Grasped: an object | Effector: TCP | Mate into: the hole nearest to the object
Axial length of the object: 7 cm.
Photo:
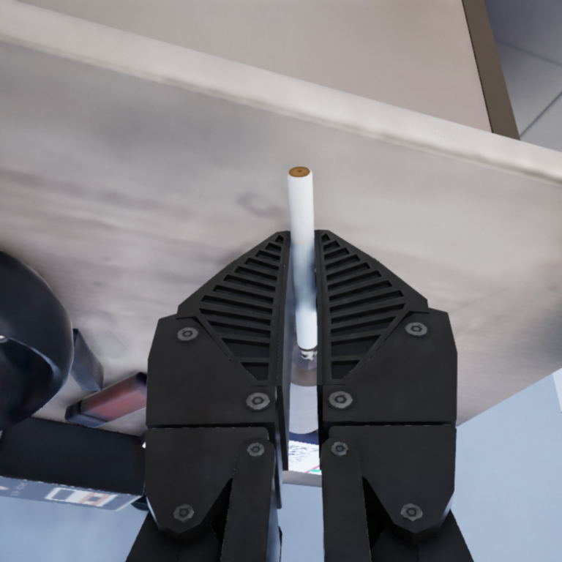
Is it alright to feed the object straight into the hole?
No. Tilt the object's back end 7° to the right and 17° nearer to the camera, pivoting on its leading end. Move the object 0.2 cm further from the camera. Then slide it straight in.
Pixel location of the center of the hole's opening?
[306, 354]
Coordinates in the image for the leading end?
[308, 357]
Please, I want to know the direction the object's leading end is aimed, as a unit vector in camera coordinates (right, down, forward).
[0.06, 0.77, 0.64]
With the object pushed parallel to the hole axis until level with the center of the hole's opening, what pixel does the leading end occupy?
[307, 360]
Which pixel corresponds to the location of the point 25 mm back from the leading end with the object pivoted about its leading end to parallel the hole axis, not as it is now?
[312, 321]
